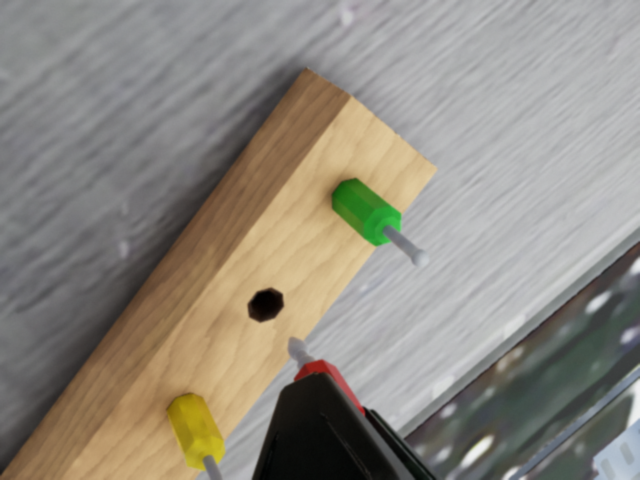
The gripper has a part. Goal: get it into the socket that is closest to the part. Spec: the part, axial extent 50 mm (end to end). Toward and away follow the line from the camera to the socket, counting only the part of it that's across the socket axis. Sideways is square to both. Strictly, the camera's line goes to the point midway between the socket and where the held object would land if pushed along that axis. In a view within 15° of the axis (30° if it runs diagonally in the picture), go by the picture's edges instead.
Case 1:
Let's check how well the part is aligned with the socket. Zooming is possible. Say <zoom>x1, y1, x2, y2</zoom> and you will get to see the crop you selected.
<zoom>220, 250, 340, 370</zoom>
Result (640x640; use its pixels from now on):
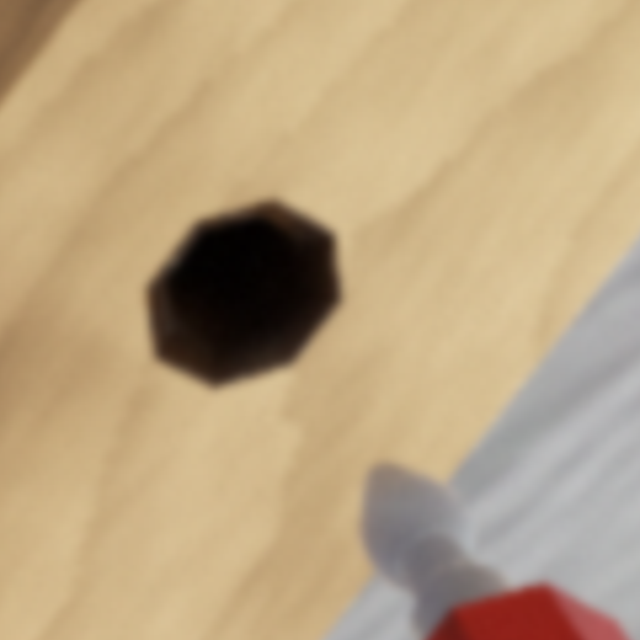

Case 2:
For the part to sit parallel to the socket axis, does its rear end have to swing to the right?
Yes

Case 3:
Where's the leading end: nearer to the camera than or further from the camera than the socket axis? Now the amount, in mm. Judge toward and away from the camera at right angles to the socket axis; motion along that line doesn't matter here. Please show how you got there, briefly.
Leading end at [382, 477], socket at [244, 294]
Gap along the axis ≈ 13.0 mm
Pushed straight in, it lands at [269, 318]
Its miss has a component of 34.0 px further from the camera
Scale that way ≈ 17.77 px/mm
Offset = 34.0 / 17.77 = 1.9 mm
=> Further, 1.9 mm

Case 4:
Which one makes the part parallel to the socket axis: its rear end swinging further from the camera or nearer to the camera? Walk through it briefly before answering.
If it were straight, the part would be seen about 41° from end-on
It's seen about 33° from end-on
Its rear end leans 41 - 33 = 8° nearer to the camera, so its leading end points further from the camera
=> Further

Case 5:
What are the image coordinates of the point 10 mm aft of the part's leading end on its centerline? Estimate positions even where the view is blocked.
[454, 597]

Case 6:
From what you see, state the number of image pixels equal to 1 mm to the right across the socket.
22.9

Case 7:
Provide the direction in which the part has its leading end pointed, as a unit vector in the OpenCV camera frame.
[-0.31, -0.36, 0.88]

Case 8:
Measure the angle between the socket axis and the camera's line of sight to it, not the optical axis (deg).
38°

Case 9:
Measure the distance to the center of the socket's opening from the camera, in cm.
17.7 cm

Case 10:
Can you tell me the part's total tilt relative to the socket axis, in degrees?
9°
